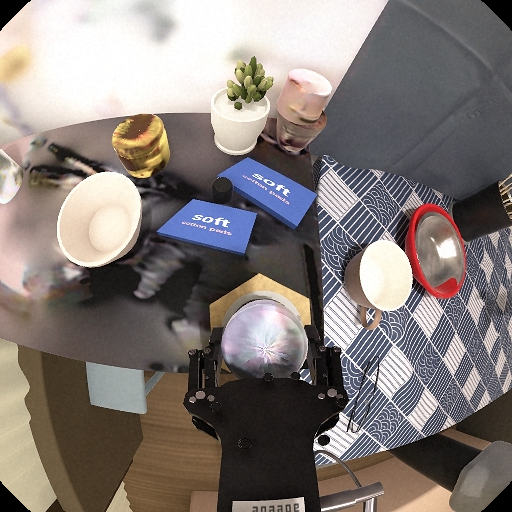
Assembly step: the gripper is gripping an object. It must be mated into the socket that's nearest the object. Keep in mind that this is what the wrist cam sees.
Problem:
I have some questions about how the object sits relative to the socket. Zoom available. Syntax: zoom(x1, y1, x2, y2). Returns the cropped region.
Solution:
zoom(210, 270, 340, 400)
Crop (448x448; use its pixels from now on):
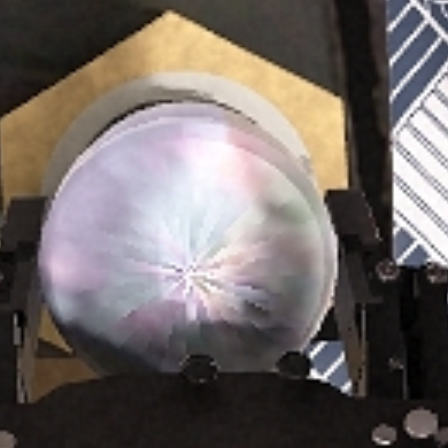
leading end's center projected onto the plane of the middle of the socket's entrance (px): (181, 214)
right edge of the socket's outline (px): (296, 209)
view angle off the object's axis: 13°
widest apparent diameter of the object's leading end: 235 px
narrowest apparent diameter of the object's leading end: 223 px
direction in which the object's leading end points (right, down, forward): [0.02, 0.10, 0.99]
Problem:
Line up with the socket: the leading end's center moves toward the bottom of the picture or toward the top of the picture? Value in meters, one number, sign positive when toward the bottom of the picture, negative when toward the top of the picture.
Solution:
0.000
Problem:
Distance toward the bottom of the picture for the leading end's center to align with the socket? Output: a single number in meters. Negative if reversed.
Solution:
0.000
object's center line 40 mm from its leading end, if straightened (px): (222, 237)
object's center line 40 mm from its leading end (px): (187, 260)
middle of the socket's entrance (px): (183, 213)
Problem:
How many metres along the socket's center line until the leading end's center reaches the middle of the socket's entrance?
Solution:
Hard to tell from nearly end-on: about 0.003 to 0.025 m. A look from the side would settle it.
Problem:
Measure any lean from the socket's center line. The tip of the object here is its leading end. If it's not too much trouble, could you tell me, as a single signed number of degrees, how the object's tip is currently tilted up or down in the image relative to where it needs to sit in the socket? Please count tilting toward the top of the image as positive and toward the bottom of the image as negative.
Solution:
+7°
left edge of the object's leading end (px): (68, 213)
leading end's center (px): (185, 217)
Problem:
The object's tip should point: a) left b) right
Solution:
a
